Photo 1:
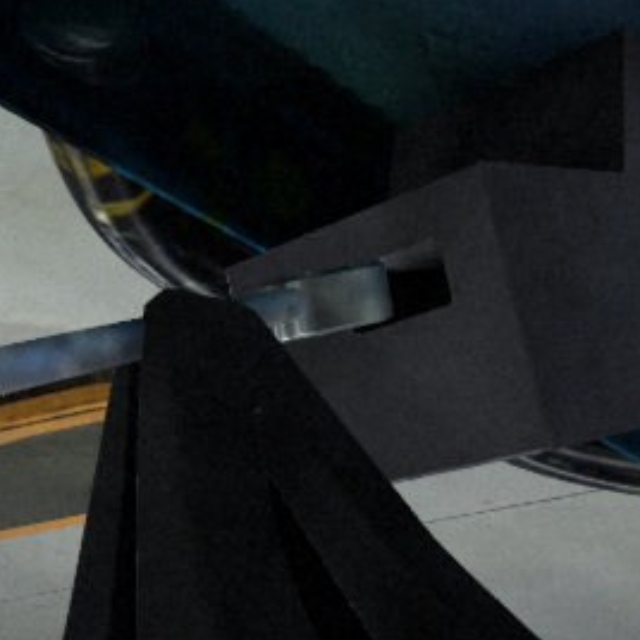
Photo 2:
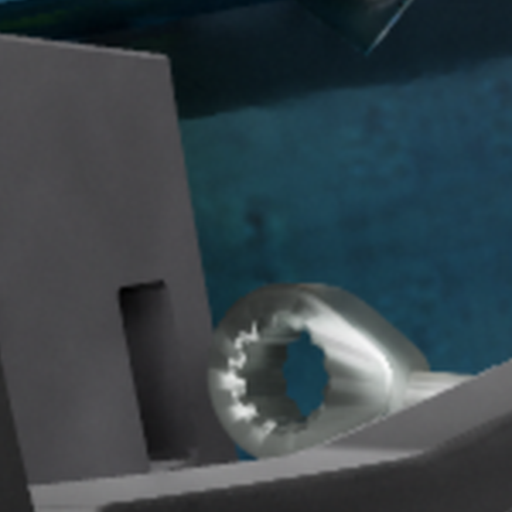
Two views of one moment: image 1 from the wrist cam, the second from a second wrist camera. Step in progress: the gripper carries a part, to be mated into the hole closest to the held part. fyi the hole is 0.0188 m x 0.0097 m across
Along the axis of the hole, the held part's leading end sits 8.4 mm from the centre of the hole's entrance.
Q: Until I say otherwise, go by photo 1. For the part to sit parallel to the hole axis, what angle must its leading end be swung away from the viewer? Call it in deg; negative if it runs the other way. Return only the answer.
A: -12
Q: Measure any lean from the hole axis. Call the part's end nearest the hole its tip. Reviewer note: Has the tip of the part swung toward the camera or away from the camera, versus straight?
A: The tip has swung 12° away from the camera.
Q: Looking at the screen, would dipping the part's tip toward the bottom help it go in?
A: Yes
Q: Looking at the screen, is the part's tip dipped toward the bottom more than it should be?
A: No
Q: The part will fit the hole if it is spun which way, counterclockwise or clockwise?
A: counterclockwise
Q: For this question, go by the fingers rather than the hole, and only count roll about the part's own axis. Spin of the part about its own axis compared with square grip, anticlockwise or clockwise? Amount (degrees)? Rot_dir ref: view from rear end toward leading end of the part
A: Clockwise, 20 degrees
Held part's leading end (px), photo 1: (355, 292)
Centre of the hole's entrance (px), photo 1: (394, 287)
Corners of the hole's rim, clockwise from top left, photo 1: (339, 273), (436, 236), (453, 303), (354, 336)
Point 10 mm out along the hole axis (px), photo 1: (348, 290)
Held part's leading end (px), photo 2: (228, 365)
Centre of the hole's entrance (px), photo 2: (159, 375)
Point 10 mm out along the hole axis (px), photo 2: (245, 365)
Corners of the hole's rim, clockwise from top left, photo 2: (116, 287), (167, 279), (200, 456), (152, 476)
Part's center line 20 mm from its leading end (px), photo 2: (409, 384)
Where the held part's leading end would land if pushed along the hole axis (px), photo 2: (157, 373)
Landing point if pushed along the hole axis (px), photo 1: (393, 290)
